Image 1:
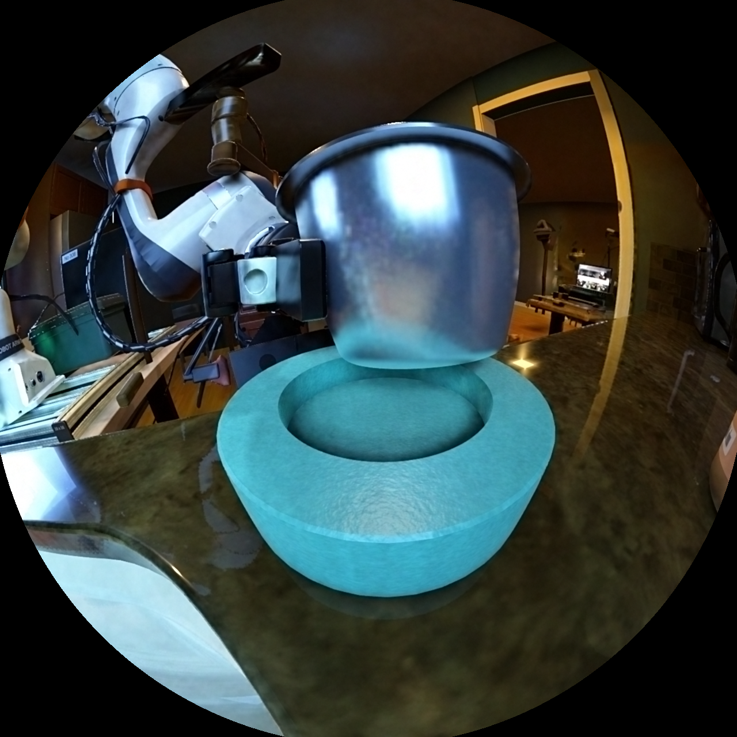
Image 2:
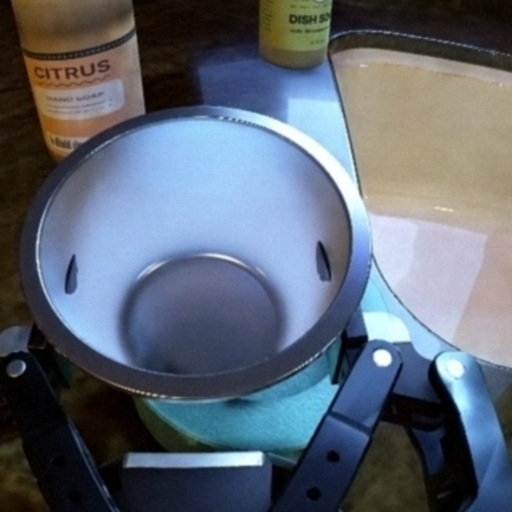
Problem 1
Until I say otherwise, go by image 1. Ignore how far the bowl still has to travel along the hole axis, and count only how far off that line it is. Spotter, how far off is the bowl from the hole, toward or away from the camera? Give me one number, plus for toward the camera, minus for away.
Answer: -17.7 mm

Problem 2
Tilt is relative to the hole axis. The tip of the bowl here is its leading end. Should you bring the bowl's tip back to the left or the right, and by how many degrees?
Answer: The left, 5.0°

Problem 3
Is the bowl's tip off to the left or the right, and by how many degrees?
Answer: The right, 5.0°

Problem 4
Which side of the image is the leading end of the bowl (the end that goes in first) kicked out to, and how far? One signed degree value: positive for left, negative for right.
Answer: -5.0°

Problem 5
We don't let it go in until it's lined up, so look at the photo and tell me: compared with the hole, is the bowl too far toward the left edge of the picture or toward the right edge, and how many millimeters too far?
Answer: Toward the right edge, 12.6 mm

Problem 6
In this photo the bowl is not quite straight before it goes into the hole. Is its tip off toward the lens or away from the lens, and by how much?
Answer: Toward the lens, 8.5°

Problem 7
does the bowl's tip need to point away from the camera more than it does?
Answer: yes
